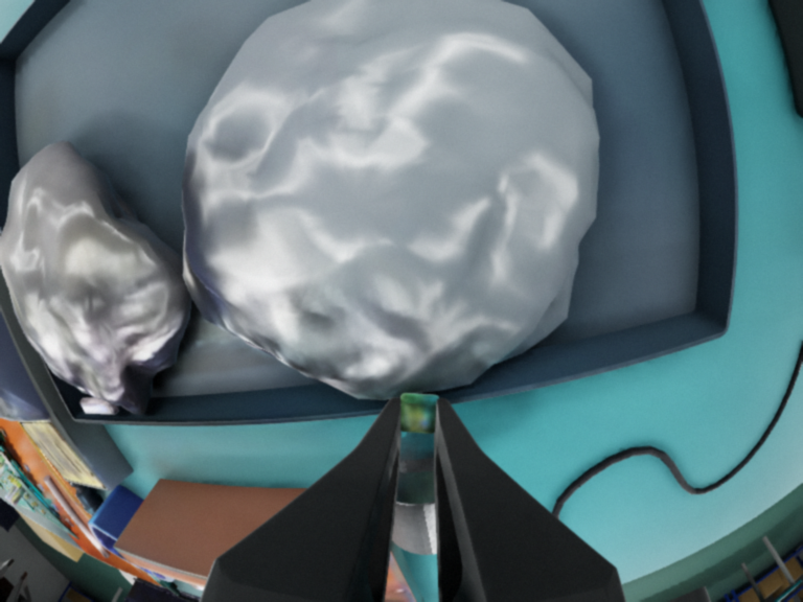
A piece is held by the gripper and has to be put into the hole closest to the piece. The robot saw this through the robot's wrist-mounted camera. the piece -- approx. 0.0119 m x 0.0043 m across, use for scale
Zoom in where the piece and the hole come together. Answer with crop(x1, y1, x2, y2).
crop(360, 380, 480, 500)
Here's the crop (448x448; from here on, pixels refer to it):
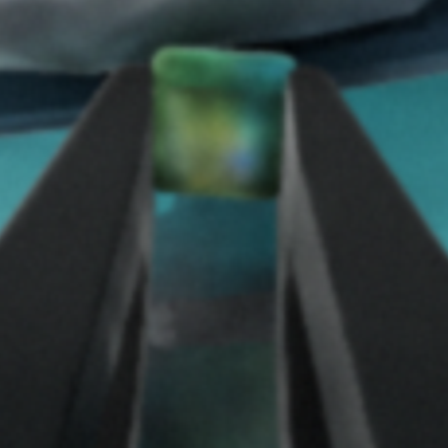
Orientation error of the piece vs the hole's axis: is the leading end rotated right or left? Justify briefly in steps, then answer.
Leading end at (215, 187)
10 mm back along its center line: (223, 95)
If it were straight, that would be at (199, 95)
The difference has a component of 23.6 px right
At about 12.35 px/mm, that's 23.6 / 12.35 = 1.9 mm
Its tail end leans asin(1.9 / 10) = 11° that way, so its leading end points left
So: left
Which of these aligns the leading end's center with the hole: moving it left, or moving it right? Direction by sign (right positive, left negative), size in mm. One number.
-1.2
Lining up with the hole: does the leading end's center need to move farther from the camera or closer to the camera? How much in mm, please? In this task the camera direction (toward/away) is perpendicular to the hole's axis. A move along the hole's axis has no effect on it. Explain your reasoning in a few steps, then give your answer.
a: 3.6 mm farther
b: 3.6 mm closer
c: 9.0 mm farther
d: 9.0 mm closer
Leading end at (215, 187), hole at (223, 319)
Gap along the axis ≈ 12.5 mm
Pushed straight in, it lands at (232, 289)
Its miss has a component of 28.0 px farther from the camera
Scale that way ≈ 7.76 px/mm
Offset = 28.0 / 7.76 = 3.6 mm
So: b
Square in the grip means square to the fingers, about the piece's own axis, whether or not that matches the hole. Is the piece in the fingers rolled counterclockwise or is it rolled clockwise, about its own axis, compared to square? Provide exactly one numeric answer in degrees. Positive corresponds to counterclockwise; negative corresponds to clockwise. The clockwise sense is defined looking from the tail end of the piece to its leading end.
-1
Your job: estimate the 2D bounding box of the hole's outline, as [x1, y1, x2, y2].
[146, 291, 300, 348]
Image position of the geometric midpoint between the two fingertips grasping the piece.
(218, 120)
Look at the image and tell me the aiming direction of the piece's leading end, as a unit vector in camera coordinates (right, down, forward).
[-0.04, 0.94, 0.34]
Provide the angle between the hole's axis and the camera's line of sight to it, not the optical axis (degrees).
44°
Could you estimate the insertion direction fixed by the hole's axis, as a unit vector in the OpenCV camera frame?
[0.15, 0.93, 0.33]
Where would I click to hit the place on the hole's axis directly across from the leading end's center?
(205, 217)
